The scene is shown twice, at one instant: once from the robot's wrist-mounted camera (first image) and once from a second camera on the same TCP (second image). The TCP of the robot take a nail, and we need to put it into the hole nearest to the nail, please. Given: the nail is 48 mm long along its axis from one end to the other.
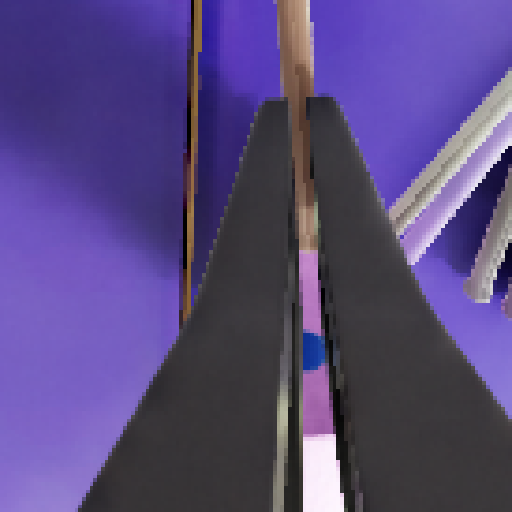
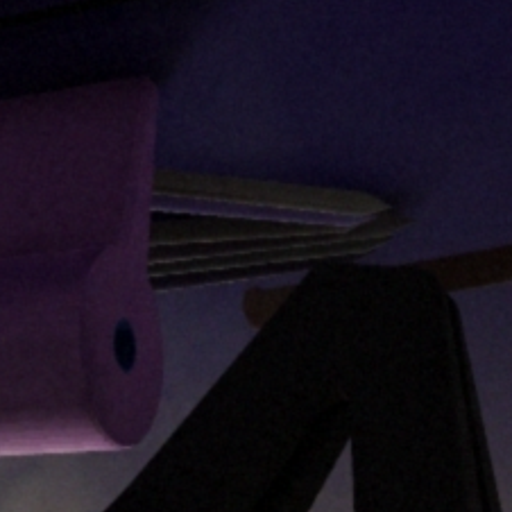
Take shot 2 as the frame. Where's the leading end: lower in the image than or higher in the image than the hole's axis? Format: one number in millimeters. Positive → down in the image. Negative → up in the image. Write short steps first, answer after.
Leading end at [250, 309], hole at [125, 345]
Gap along the axis ≈ 15.8 mm
Pushed straight in, it lands at [125, 320]
Its miss has a component of 24.5 px up in the image
Scale that way ≈ 8.35 px/mm
Offset = 24.5 / 8.35 = 2.9 mm
So: -2.9
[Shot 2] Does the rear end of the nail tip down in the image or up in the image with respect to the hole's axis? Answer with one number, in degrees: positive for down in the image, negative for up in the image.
-4
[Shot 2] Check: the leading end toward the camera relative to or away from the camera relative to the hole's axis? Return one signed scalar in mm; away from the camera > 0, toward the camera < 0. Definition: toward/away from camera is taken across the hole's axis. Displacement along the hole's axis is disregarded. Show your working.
Shot 2: leading end at [250, 309], hole at [125, 345]
Shot 1: leading end at [308, 239], hole at [302, 350]
Let g be the gap along the axis, d the offset away from shot 2's camera, and s the offset downward in shot 2
s ≈ -2.9 mm
In shot 2 it looks 14.7 mm out along the axis: 0.91 g + 0.41 d + 0.01 s = 14.7
In shot 1 it looks -1.0 mm across the axis (right is positive): 0.83 d + 0.55 s = -1.0
Solving: g = 15.9 mm, d = 0.7 mm
So: 0.7
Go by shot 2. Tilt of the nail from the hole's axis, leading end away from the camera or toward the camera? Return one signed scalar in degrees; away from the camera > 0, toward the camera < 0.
8
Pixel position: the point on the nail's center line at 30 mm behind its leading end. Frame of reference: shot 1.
[294, 37]
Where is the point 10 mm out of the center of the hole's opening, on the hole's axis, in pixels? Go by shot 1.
[310, 293]
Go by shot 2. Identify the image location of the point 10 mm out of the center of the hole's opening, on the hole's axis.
[203, 338]
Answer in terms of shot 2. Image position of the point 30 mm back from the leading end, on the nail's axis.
[508, 263]
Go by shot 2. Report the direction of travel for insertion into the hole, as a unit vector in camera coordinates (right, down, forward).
[-0.94, 0.11, 0.31]
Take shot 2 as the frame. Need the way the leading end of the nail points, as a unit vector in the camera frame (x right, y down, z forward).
[-0.88, 0.19, 0.43]
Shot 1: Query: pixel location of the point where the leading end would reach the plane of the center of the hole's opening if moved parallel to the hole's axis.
[297, 330]
